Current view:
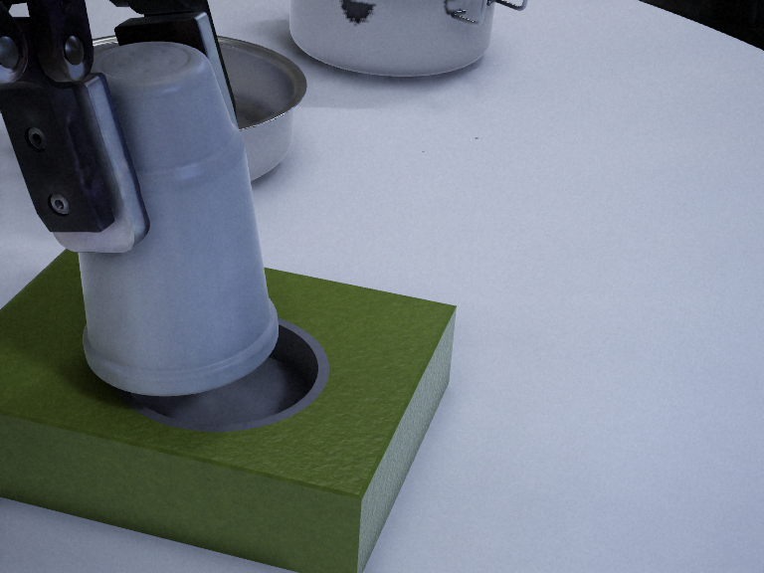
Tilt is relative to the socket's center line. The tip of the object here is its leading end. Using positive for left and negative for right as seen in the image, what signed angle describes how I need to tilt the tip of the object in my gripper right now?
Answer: 6°

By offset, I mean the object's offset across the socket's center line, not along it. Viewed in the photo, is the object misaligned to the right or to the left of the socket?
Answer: Left
